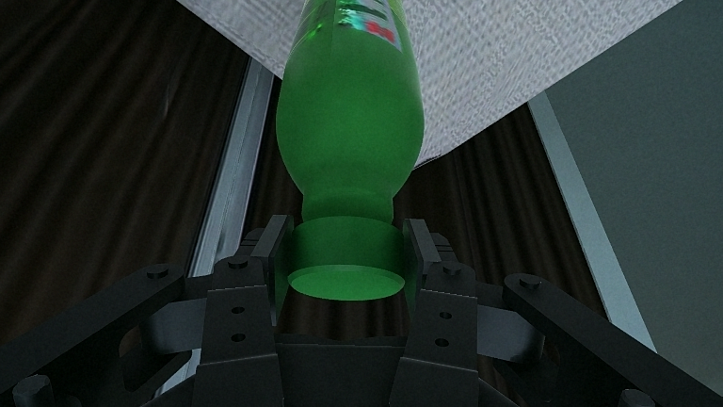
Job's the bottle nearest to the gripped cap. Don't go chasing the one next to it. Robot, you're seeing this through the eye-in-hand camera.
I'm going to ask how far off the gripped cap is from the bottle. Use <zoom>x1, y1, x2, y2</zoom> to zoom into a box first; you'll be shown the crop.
<zoom>270, 140, 460, 330</zoom>
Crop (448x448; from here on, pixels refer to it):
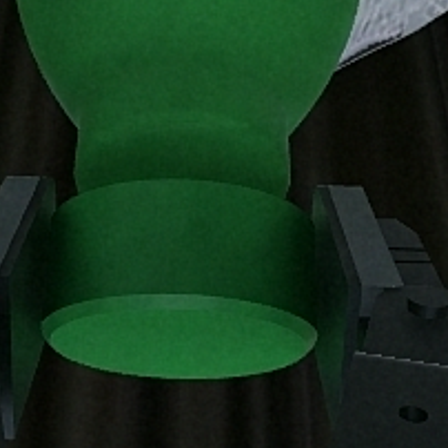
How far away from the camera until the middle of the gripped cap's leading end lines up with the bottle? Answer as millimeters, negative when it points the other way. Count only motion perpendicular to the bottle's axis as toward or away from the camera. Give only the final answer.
0
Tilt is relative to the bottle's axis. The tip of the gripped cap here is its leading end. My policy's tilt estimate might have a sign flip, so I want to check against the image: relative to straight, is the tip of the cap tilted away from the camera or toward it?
The tip is tilted toward the camera.
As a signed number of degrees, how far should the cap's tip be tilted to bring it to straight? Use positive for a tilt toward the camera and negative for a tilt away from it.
-14°
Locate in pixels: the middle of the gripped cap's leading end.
(183, 233)
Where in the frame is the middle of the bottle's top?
(182, 191)
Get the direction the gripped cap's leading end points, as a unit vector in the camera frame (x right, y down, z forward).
[0.02, -0.90, 0.44]
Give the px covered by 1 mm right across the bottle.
6.4
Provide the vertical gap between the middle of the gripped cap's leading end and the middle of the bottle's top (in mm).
8 mm
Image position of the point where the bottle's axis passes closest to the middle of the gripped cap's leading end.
(180, 233)
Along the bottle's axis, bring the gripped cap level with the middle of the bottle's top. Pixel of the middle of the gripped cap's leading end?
(184, 191)
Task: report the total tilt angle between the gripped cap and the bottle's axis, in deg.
14 degrees
